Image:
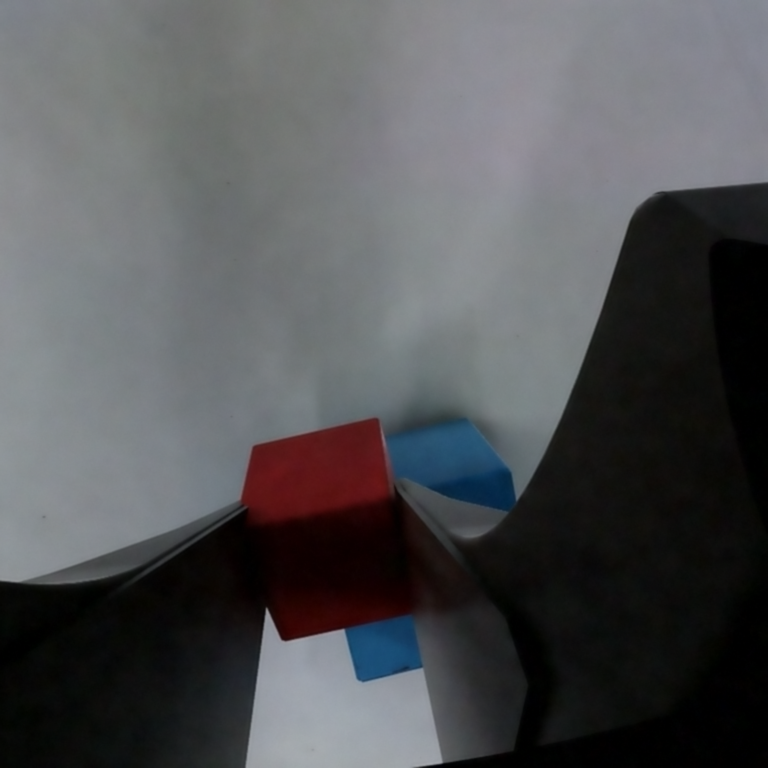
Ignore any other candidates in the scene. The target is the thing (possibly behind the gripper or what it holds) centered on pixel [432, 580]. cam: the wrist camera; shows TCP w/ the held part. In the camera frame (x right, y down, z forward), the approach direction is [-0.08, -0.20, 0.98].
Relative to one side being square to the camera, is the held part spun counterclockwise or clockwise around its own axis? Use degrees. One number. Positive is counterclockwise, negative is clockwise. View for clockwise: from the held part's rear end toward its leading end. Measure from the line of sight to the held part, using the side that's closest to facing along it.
+15

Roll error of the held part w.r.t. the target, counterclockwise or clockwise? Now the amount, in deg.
Counterclockwise, 2 deg

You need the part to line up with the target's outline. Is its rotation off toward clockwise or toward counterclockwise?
It's off toward counterclockwise.

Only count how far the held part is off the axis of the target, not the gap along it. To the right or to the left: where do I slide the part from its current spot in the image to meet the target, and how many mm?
To the right, 19.5 mm

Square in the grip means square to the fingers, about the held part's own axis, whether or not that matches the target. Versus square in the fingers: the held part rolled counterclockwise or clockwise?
Counterclockwise

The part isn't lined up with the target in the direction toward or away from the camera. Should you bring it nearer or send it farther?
Farther

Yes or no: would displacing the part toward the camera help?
No

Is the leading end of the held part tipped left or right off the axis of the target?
Right

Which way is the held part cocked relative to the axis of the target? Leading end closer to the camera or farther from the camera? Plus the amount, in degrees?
Closer, 15 deg

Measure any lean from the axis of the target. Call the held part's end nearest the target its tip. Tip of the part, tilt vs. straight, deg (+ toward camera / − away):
15°
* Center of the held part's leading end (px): (332, 483)
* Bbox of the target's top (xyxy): [313, 468, 541, 686]
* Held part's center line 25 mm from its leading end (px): (331, 562)
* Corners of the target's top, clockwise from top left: (313, 513), (512, 468), (541, 641), (357, 686)
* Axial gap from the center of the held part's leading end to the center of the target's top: 0.70 cm
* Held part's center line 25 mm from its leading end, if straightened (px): (331, 532)
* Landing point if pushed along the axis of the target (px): (332, 473)
